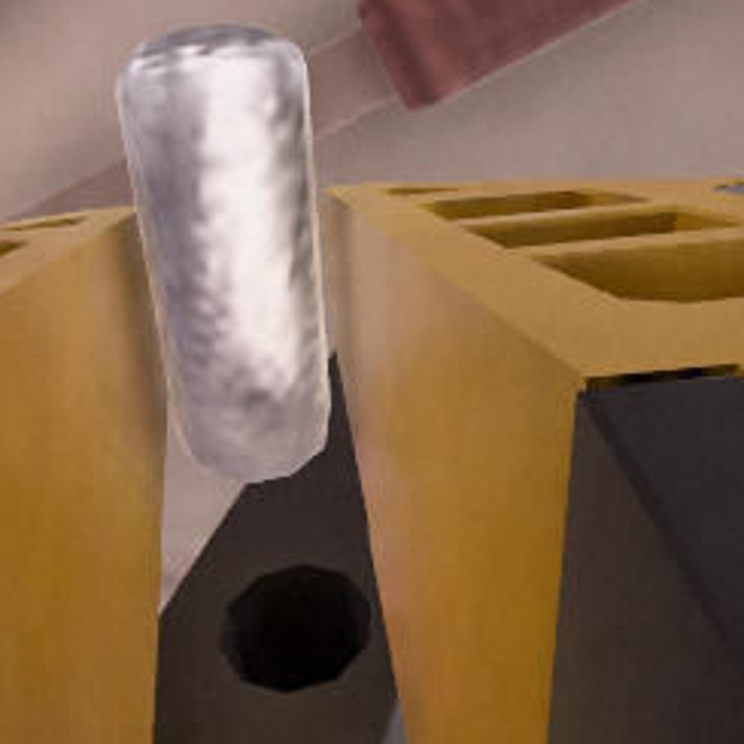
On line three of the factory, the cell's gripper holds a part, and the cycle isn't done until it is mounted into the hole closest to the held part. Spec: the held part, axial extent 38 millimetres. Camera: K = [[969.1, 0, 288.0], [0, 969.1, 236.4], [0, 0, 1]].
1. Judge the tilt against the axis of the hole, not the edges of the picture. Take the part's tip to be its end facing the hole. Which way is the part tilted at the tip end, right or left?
Left
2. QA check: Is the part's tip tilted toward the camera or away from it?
The tip is tilted 4° away from the camera.
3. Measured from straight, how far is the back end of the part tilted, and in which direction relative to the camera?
4°, toward the camera
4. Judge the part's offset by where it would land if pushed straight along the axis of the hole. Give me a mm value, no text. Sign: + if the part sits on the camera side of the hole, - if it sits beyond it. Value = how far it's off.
-5
